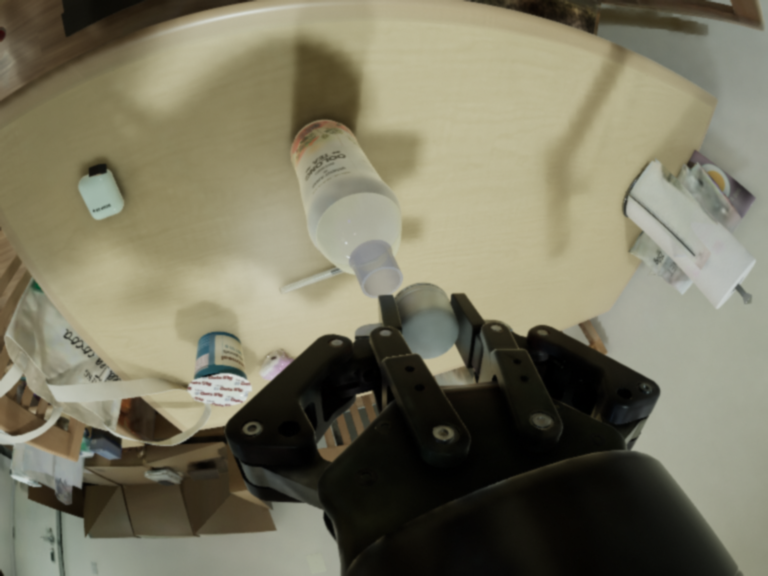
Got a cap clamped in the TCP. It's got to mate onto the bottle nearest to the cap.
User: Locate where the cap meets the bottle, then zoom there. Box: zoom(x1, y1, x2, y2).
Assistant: zoom(320, 240, 460, 380)
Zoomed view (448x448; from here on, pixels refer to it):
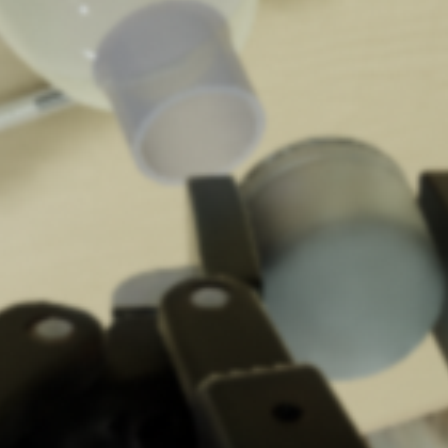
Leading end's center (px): [319, 221]
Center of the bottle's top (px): [200, 137]
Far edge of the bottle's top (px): [221, 177]
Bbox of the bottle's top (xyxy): [133, 85, 266, 187]
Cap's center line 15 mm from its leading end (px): [335, 269]
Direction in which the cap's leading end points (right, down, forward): [-0.07, -0.43, 0.90]
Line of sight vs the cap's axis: 30.6°
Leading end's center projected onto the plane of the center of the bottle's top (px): [263, 111]
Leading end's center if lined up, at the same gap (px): [250, 250]
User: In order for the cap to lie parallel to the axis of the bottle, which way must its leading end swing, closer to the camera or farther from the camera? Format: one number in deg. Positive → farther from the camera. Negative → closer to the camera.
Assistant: -25.1
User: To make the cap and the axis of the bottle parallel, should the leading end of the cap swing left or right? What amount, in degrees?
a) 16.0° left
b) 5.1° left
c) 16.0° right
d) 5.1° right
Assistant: b
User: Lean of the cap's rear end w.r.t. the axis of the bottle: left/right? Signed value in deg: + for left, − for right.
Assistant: 5.1
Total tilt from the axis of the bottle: 25.6°
